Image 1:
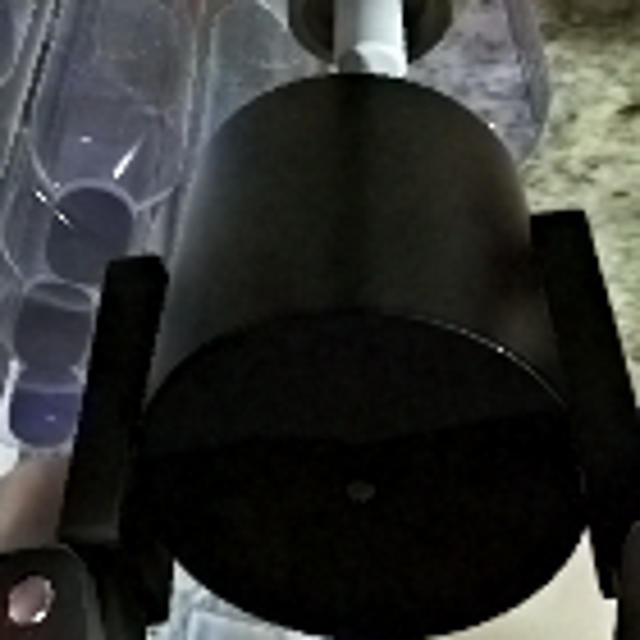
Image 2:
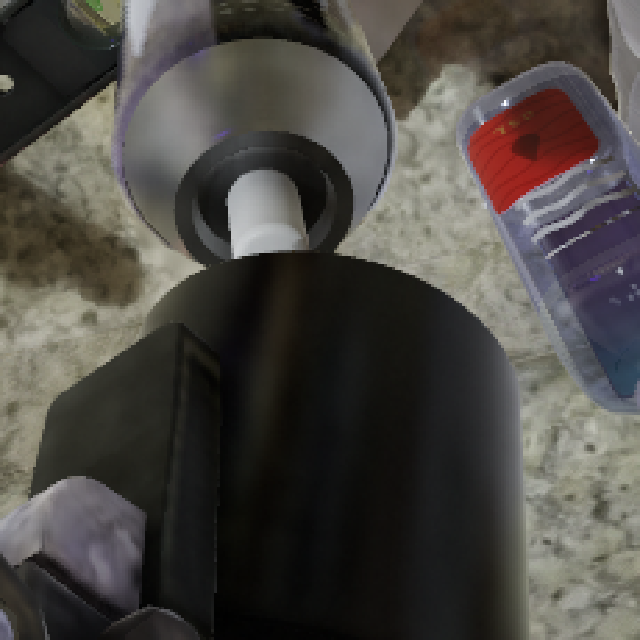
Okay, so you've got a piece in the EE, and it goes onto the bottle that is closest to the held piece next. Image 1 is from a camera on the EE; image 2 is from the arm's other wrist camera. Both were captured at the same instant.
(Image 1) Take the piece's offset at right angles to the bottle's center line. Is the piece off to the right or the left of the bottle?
It's off to the left.

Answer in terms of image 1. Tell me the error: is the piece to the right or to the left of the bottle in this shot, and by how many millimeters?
To the left, 4 millimeters

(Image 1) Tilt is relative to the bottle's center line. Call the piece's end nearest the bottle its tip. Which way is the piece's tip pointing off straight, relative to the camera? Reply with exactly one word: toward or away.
away

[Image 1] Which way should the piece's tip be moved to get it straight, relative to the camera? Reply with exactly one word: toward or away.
toward

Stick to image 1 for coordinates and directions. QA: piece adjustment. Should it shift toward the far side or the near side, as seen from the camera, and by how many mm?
Near side, 3 mm
